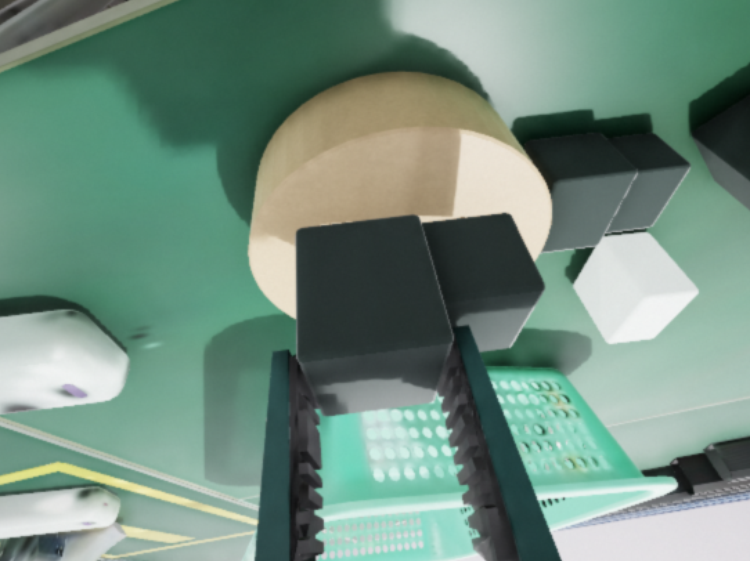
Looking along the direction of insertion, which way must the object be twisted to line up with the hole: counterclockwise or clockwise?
clockwise
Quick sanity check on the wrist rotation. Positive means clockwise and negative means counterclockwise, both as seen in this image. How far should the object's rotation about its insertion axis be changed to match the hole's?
2°
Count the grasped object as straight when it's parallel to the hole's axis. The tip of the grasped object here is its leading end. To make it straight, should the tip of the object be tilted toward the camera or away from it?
The tip should be tilted 5° away from the camera.
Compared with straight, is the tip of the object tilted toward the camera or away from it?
The tip is tilted 5° toward the camera.
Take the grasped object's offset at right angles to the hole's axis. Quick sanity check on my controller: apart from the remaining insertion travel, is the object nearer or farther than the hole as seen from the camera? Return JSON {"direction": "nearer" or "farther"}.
{"direction": "nearer"}
